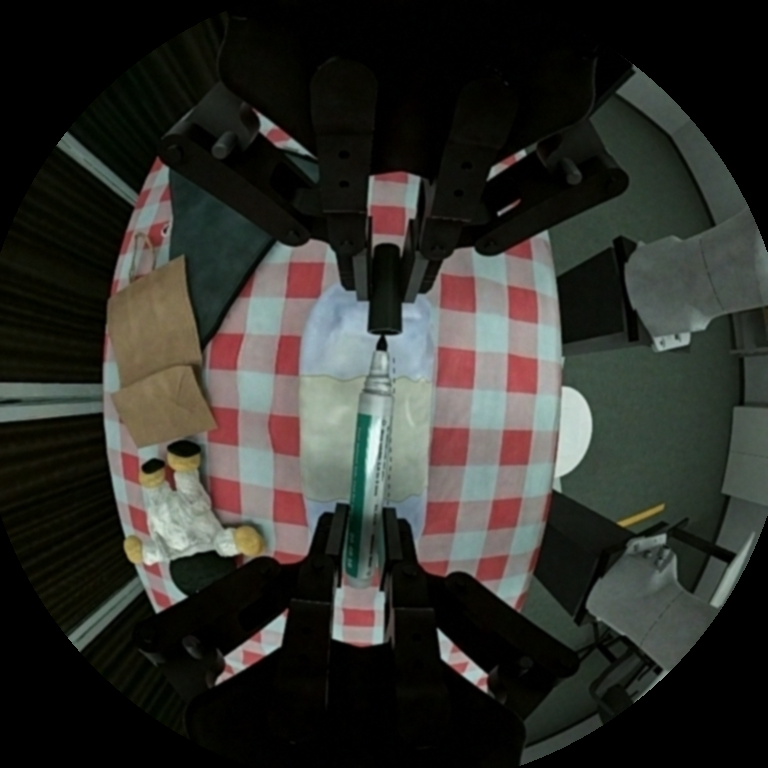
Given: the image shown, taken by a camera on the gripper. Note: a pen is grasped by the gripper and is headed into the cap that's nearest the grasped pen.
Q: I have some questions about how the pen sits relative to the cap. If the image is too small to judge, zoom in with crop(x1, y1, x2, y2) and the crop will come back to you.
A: crop(350, 310, 450, 410)
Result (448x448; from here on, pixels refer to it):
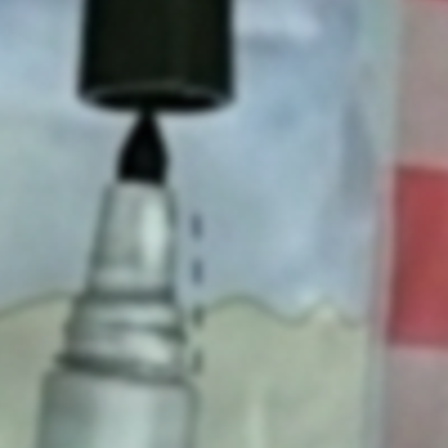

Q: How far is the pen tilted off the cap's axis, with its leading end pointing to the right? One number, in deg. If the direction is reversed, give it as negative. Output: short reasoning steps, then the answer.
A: Leading end at [148, 114]
30 mm back along its center line: [117, 411]
If it were straight, that would be at [140, 412]
The difference has a component of 22.5 px to the left
At about 10.03 px/mm, that's 22.5 / 10.03 = 2.2 mm
Its back end leans asin(2.2 / 30) = 4° that way, so its leading end points to the right
Answer: 4

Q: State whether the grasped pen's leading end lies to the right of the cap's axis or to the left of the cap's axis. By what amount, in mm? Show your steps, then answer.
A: Leading end at [148, 114], cap at [155, 101]
Gap along the axis ≈ 1.7 mm
Pushed straight in, it lands at [148, 98]
Its miss has a component of 7.4 px to the left
Scale that way ≈ 9.81 px/mm
Offset = 7.4 / 9.81 = 0.8 mm
Answer: 0.8 mm left

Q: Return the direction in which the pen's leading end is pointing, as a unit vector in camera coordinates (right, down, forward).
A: [0.10, -0.99, 0.03]

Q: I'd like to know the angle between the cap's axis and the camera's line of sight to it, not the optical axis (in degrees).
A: 79
